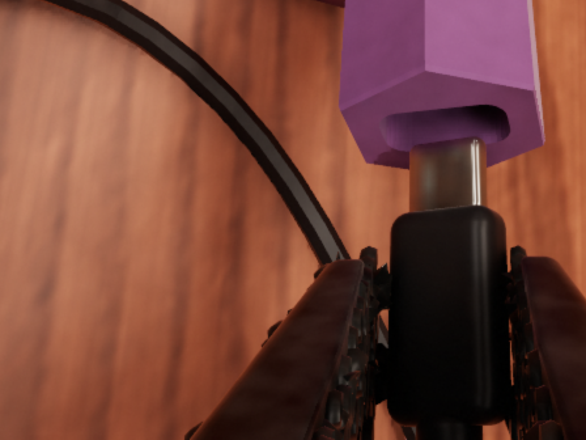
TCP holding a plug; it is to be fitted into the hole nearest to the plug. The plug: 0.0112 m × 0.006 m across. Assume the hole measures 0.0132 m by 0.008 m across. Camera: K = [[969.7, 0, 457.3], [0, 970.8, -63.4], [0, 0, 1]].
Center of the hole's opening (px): [445, 128]
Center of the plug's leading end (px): [447, 141]
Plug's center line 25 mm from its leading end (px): [449, 413]
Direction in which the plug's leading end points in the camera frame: [-0.01, -0.88, 0.47]
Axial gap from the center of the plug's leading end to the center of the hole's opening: 1.4 mm
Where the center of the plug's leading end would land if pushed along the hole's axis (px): [447, 128]

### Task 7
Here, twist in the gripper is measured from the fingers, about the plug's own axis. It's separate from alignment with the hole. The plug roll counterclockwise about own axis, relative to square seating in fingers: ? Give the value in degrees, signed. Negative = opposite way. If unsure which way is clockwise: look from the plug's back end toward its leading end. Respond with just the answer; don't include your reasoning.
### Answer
25

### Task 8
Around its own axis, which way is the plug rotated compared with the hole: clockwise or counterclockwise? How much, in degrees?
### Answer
Counterclockwise, 16°

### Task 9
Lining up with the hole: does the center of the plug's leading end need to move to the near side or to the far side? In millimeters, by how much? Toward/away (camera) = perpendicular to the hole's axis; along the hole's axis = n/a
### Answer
0.0 mm

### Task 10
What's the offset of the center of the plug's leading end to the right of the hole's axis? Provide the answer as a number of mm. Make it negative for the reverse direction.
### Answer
0.2

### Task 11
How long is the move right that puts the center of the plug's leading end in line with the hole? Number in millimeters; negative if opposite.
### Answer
-0.2

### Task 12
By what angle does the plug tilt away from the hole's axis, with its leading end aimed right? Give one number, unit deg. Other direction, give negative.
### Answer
1

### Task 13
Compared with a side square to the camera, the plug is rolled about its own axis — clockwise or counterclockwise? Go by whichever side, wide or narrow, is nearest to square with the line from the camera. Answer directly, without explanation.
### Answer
Counterclockwise

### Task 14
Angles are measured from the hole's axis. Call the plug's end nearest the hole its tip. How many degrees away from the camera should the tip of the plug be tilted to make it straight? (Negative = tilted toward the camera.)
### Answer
13°
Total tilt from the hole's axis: 13°
